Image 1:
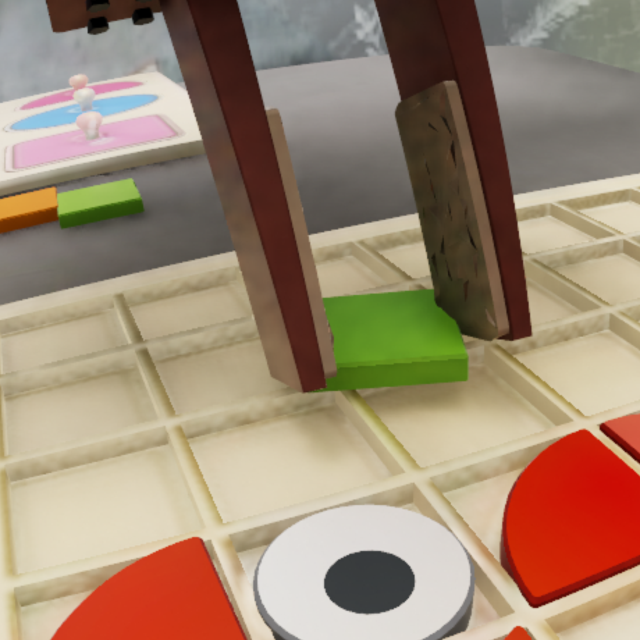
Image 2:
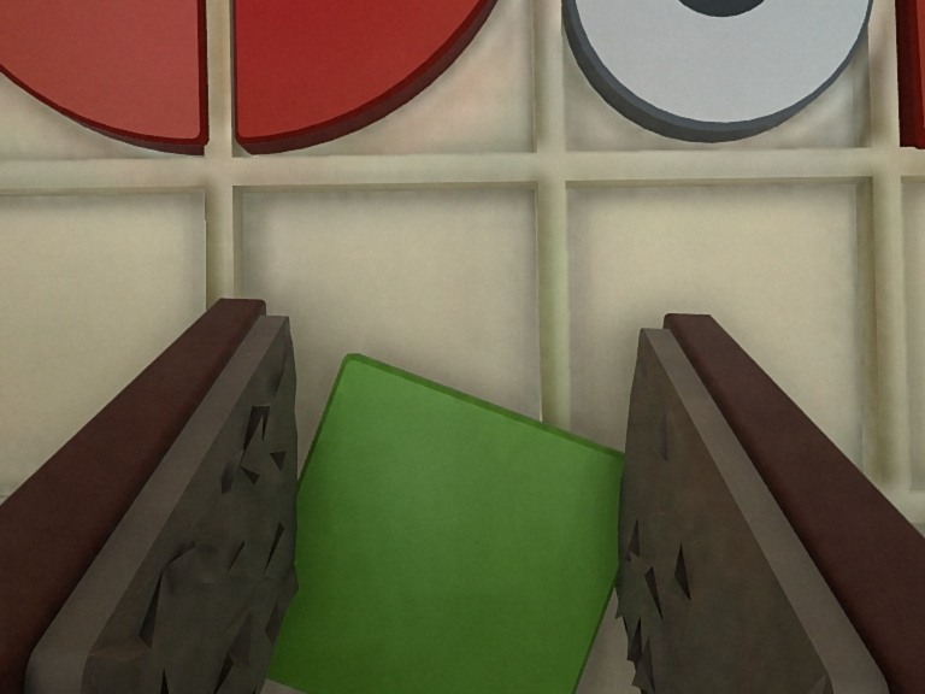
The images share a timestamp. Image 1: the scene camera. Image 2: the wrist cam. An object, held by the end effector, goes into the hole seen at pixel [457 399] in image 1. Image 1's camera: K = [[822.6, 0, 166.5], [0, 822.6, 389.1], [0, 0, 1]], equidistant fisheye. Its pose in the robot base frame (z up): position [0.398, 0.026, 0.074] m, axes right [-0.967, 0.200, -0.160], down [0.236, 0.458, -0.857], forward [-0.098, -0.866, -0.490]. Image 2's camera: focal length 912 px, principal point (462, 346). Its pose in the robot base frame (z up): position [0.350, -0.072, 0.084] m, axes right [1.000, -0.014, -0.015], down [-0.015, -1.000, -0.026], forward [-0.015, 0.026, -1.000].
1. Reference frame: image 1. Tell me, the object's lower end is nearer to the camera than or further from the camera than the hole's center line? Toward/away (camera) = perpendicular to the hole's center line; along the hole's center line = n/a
Further

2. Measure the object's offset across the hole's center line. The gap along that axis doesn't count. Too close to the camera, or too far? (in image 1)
Too far.

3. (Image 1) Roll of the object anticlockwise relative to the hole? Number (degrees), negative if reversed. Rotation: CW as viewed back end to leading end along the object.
-21

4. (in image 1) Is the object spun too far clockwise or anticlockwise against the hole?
clockwise

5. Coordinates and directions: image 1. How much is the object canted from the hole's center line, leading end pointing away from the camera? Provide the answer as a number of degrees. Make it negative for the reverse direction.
0

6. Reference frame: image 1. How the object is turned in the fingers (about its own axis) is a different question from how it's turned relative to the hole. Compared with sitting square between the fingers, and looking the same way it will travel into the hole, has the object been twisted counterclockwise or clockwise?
clockwise

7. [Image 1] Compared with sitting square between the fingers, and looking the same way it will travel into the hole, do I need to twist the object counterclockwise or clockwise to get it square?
counterclockwise
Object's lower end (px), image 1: (381, 348)
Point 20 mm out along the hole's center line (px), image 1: (458, 279)
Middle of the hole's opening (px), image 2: (386, 339)
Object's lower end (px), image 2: (445, 554)
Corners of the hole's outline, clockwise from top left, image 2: (231, 184), (539, 179), (544, 497), (233, 501)
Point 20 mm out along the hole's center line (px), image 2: (355, 329)
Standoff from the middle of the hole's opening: 2 mm
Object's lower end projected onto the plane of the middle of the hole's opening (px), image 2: (445, 550)
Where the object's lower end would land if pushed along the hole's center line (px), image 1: (382, 357)

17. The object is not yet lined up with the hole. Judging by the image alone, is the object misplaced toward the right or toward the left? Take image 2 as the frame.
Toward the right
